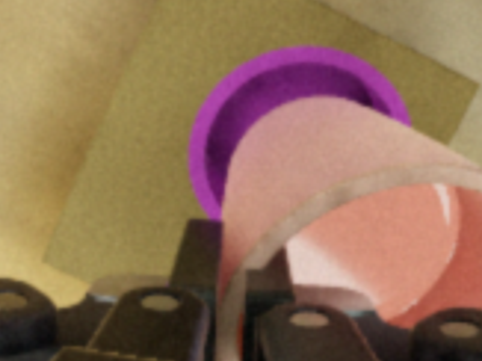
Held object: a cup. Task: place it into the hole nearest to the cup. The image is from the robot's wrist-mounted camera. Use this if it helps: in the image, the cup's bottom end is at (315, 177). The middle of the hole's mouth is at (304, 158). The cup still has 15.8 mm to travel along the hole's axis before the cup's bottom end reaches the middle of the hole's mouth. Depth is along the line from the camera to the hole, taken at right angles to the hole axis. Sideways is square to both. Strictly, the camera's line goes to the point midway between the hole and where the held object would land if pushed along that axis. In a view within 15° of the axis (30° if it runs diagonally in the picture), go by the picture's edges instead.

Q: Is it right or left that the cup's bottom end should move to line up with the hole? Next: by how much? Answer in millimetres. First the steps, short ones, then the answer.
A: Leading end at (315, 177), hole at (304, 158)
Gap along the axis ≈ 15.8 mm
Pushed straight in, it lands at (305, 157)
Its miss has a component of 1.9 px right
Scale that way ≈ 3.41 px/mm
Offset = 1.9 / 3.41 = 0.6 mm
So: Left, 0.6 mm
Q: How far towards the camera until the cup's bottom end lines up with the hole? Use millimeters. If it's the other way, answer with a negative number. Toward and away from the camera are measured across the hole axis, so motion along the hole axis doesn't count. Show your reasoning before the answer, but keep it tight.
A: Leading end at (315, 177), hole at (304, 158)
Gap along the axis ≈ 15.8 mm
Pushed straight in, it lands at (305, 157)
Its miss has a component of 0.6 px towards the camera
Scale that way ≈ 3.13 px/mm
Offset = 0.6 / 3.13 = 0.2 mm
So: -0.2
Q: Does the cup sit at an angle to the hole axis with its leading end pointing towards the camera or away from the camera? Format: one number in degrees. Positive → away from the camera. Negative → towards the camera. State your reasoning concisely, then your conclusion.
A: If it were straight, the cup would be seen about 25° from end-on
It's seen about 28° from end-on
Its back end leans 28 - 25 = 3° away from the camera, so its leading end points towards the camera
So: -3
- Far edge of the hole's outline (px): (340, 235)
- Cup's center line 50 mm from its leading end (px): (371, 278)
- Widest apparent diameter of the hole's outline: 196 px
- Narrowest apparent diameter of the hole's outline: 180 px
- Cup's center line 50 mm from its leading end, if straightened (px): (361, 272)
